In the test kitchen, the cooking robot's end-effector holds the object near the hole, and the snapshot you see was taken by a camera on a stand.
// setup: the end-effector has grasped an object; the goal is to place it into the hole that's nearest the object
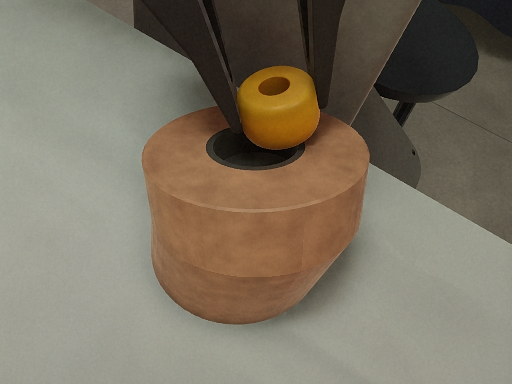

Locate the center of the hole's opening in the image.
(255, 145)
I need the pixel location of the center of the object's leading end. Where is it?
(282, 127)
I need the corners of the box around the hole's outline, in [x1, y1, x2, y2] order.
[212, 126, 298, 166]
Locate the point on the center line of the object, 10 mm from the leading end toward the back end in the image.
(277, 105)
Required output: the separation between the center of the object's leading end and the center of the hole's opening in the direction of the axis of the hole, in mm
3
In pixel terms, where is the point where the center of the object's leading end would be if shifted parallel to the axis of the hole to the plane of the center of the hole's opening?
(281, 136)
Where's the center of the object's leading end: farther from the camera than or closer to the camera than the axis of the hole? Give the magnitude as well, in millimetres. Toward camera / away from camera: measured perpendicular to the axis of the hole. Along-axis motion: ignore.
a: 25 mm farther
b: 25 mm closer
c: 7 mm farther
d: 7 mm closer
c
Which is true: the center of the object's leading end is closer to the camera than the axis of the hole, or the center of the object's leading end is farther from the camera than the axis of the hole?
farther
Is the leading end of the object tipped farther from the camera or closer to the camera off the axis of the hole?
farther
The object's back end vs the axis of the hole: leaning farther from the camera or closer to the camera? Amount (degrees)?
14° closer
